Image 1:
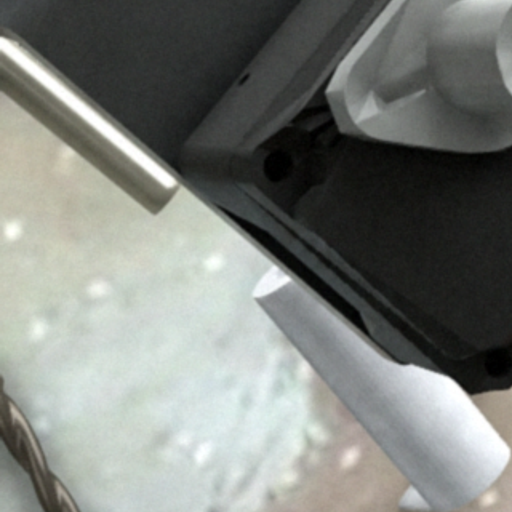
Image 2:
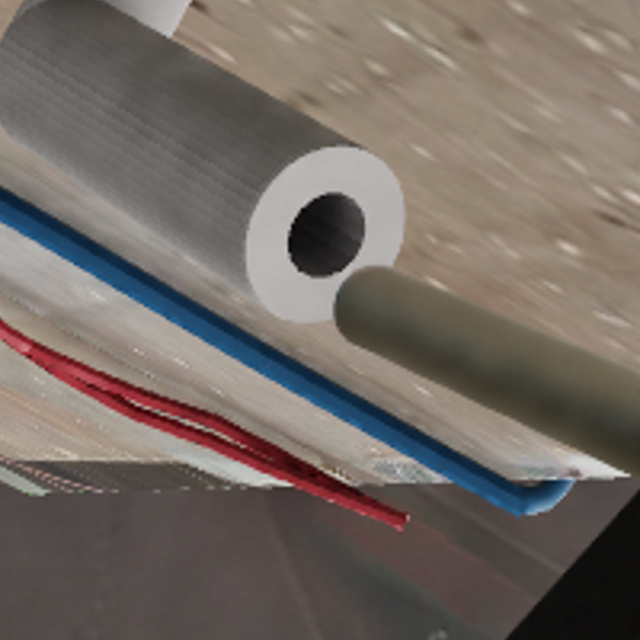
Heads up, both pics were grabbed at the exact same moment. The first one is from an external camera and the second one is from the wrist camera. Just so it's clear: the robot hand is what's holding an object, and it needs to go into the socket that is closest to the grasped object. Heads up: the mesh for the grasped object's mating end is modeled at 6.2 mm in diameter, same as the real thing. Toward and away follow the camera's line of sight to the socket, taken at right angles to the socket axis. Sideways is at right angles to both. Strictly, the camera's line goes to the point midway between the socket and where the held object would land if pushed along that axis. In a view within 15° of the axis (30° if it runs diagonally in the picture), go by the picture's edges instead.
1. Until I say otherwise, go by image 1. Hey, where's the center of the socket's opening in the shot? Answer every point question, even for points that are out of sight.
[292, 263]
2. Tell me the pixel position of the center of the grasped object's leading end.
[168, 198]
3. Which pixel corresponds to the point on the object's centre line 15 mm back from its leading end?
[80, 126]
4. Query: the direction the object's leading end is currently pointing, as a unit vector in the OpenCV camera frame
[0.72, 0.60, 0.34]
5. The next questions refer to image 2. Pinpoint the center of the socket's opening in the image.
[326, 235]
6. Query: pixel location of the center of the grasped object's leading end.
[371, 306]
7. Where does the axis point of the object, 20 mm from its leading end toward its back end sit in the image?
[515, 370]
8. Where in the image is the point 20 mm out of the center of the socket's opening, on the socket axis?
[472, 325]
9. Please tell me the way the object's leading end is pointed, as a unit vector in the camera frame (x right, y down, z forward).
[-0.59, -0.26, 0.77]
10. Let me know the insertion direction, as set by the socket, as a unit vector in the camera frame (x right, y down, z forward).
[-0.65, -0.39, 0.65]
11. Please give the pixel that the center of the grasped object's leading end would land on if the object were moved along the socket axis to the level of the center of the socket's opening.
[233, 218]
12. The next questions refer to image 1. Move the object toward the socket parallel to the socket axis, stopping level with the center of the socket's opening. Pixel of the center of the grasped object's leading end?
[256, 303]
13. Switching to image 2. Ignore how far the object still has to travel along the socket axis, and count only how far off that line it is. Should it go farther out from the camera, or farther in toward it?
Farther out from the camera, 9 mm.
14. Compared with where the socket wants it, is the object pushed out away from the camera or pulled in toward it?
Pulled in
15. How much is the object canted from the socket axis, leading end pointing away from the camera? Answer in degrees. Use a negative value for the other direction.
+9.8
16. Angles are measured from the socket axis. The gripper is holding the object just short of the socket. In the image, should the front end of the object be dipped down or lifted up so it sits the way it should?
up
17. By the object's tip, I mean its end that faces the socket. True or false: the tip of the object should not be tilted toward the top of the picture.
False
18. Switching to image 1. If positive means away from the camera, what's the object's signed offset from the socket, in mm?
-5 mm
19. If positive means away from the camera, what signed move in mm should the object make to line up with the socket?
+5 mm
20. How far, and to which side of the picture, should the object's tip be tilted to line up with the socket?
10.6° to the left
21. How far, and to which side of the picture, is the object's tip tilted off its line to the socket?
10.6° to the right
